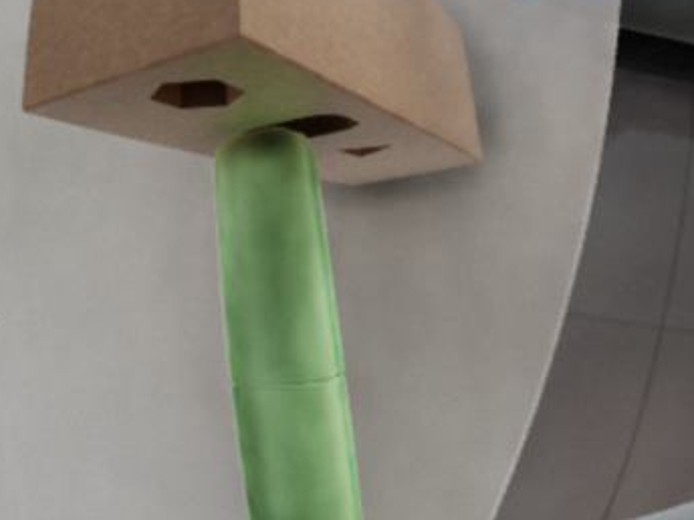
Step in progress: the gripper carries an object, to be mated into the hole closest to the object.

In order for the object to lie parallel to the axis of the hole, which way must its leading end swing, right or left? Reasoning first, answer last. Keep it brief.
Leading end at [261, 136]
50 mm back along its center line: [296, 458]
If it were straight, that would be at [287, 454]
The difference has a component of 9.5 px right
At about 6.79 px/mm, that's 9.5 / 6.79 = 1.4 mm
Its rear end leans asin(1.4 / 50) = 2° that way, so its leading end points left
Final answer: Right
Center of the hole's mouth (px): [299, 130]
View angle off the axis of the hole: 76°
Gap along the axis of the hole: 0.7 mm
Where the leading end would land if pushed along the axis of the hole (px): [260, 132]
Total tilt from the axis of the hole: 3°
